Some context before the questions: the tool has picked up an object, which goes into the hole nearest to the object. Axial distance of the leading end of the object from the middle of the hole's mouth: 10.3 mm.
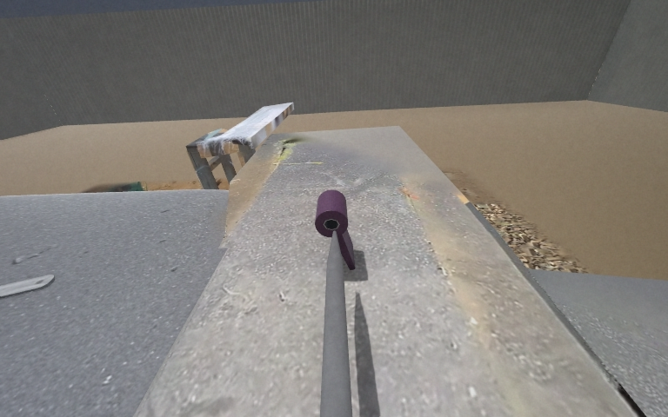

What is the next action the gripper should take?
Move the object 2 mm left and 2 mm away from the camera. Then slide it straight in.
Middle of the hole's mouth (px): (331, 224)
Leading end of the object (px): (334, 232)
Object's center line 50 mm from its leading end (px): (334, 304)
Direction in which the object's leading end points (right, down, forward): [0.00, -0.52, 0.86]
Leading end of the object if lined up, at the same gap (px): (331, 234)
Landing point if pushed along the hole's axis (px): (334, 222)
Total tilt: 0.4 deg
